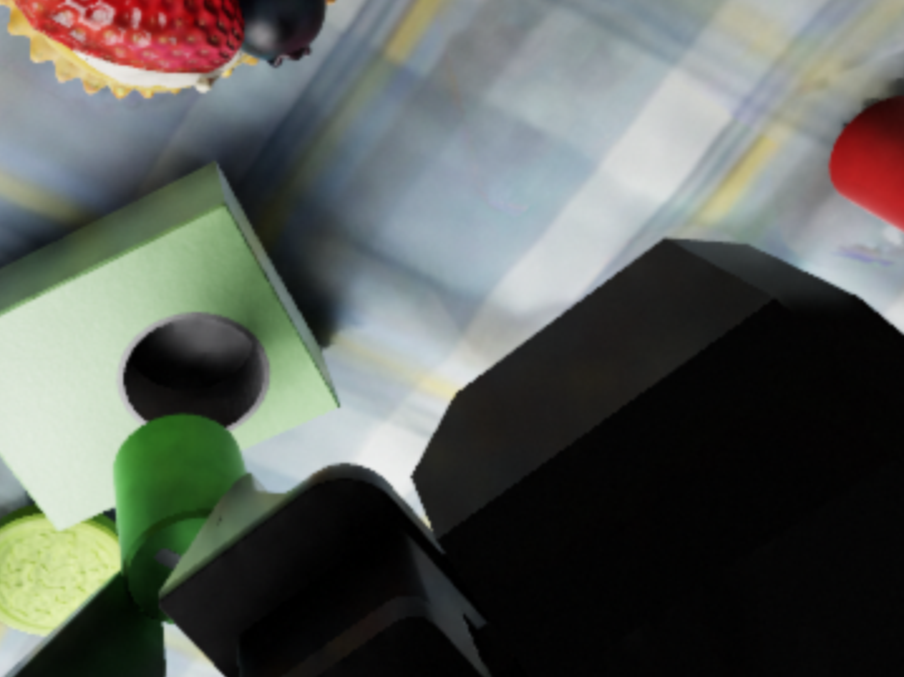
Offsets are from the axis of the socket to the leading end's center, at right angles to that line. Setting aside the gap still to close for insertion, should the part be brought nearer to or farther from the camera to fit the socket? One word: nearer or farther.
nearer
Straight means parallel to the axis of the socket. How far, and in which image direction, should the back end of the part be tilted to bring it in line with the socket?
4.4° to the left
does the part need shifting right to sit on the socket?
yes
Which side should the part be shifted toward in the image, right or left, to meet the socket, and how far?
Right, 5 mm
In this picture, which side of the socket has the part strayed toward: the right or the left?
It has strayed toward the left.
